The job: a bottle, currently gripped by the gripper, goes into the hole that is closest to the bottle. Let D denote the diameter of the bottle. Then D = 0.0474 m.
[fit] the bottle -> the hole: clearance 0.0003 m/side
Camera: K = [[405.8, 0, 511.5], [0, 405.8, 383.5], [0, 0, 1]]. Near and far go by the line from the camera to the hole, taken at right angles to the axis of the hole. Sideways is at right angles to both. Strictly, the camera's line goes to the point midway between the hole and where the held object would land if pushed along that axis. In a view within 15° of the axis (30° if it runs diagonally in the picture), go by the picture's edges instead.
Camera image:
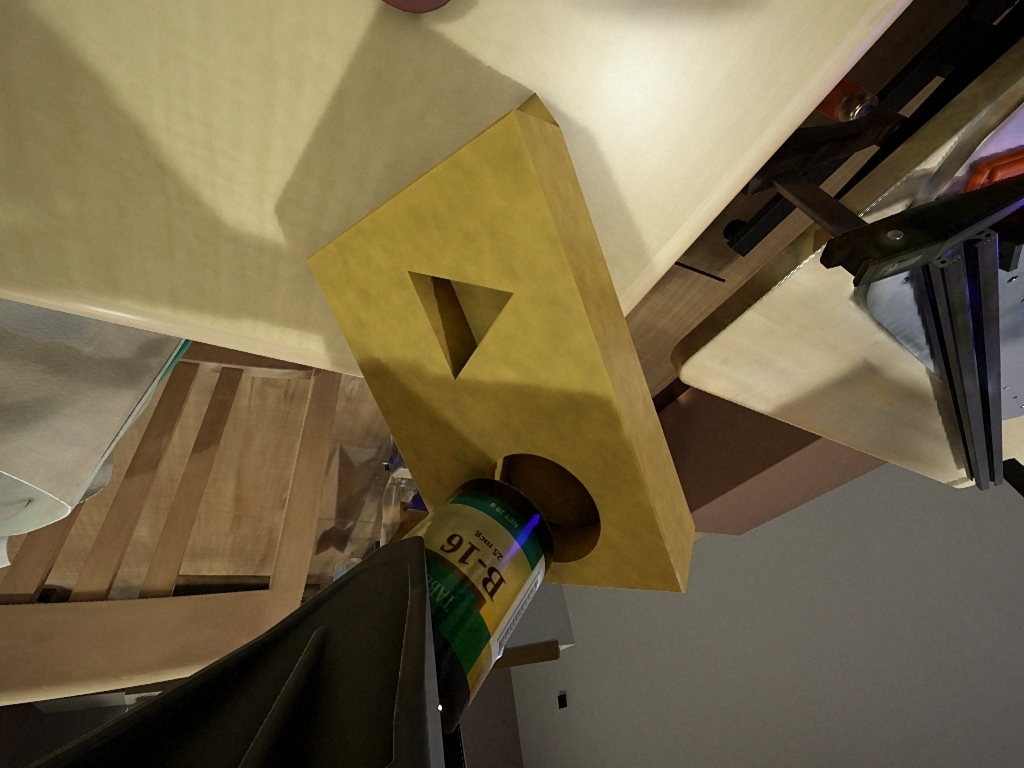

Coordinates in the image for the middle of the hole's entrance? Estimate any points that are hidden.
(537, 509)
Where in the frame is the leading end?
(502, 526)
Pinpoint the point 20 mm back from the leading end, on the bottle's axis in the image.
(475, 560)
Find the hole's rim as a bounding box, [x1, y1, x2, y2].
[483, 453, 600, 562]
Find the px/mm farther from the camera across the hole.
1.9
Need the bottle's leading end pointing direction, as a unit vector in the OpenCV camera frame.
[0.48, -0.33, 0.81]
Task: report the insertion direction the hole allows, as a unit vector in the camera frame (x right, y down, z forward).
[0.46, -0.36, 0.81]
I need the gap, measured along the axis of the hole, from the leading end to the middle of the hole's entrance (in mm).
0.9
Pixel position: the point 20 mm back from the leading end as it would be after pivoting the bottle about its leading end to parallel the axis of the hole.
(476, 562)
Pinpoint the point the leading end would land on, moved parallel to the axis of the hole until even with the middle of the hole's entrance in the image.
(504, 525)
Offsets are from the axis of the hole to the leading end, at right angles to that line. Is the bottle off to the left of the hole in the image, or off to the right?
It's off to the left.
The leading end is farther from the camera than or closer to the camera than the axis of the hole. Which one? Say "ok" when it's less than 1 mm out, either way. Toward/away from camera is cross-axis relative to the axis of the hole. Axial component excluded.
farther
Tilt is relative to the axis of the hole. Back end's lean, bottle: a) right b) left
b
